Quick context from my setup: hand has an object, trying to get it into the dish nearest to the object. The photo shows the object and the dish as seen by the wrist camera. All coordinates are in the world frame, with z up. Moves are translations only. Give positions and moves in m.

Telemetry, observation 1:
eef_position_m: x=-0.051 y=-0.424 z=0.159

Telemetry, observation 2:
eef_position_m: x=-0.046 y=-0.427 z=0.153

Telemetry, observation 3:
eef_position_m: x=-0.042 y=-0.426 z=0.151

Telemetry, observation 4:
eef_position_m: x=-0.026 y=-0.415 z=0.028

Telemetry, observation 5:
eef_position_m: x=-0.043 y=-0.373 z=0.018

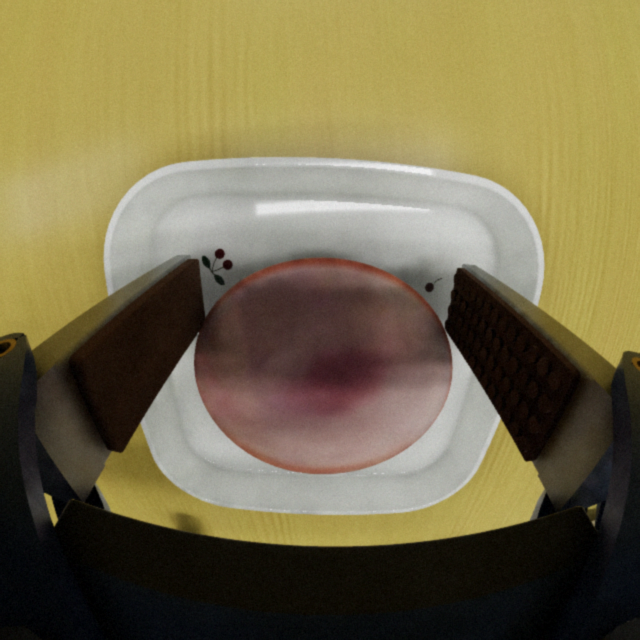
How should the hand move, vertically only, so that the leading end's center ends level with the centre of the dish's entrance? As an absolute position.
x=-0.043 y=-0.373 z=0.015
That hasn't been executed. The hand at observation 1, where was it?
x=-0.051 y=-0.424 z=0.159
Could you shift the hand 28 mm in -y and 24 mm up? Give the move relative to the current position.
x=0.000 y=-0.028 z=0.024
